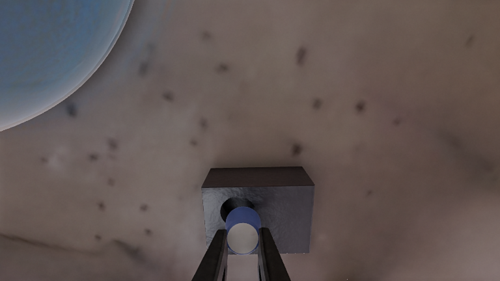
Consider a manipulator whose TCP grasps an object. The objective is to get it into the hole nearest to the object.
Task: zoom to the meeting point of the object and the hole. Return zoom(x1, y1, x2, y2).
zoom(190, 170, 290, 270)
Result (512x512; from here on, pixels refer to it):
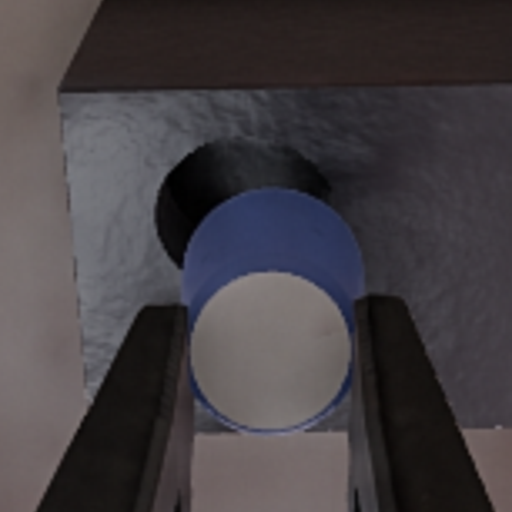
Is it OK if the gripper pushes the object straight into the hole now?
No. Swing the object's back end 14° further from the camera, pivoting on its leading end. Shift the object 3.6 mm to the left and 2.0 mm nearer to the camera. Then slide it straight in.
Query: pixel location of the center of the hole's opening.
(245, 217)
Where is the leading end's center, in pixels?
(273, 275)
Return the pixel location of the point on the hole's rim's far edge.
(240, 294)
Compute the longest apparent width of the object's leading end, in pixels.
181
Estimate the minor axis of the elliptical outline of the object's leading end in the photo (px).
177
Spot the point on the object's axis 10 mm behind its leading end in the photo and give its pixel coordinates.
(271, 321)
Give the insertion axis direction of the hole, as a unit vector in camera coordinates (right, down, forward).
[0.00, -0.25, 0.97]
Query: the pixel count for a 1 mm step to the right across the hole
8.6
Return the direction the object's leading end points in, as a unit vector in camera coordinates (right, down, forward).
[-0.02, -0.02, 1.00]
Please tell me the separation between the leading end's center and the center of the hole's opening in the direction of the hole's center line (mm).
7.1
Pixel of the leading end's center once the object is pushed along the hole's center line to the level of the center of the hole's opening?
(274, 234)
